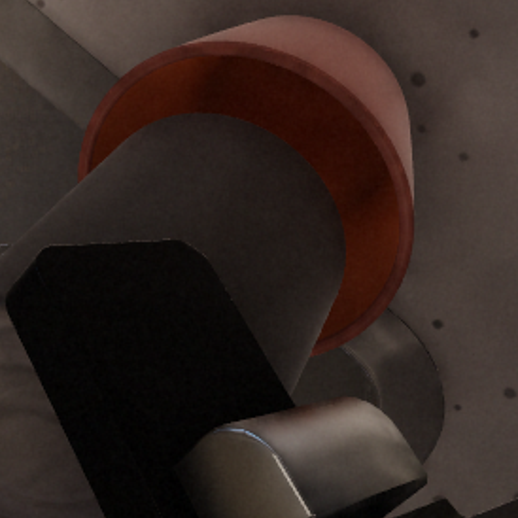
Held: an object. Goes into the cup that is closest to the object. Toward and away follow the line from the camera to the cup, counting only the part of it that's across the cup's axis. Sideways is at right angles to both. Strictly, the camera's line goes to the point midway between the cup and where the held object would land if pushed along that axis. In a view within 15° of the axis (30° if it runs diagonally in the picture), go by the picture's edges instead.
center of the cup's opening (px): (236, 211)
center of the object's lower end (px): (217, 234)
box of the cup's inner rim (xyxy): [88, 57, 399, 350]
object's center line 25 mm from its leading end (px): (160, 313)
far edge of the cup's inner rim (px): (162, 317)
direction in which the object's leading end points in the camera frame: [0.33, -0.34, 0.88]
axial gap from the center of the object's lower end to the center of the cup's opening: 4 mm
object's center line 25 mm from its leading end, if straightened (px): (161, 313)
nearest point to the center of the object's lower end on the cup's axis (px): (229, 222)
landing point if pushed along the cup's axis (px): (225, 223)

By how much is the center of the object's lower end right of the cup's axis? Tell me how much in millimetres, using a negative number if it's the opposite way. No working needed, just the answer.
0

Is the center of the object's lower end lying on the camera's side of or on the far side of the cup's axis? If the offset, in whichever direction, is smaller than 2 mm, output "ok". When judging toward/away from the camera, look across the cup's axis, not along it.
far side

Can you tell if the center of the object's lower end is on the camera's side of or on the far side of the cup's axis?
far side
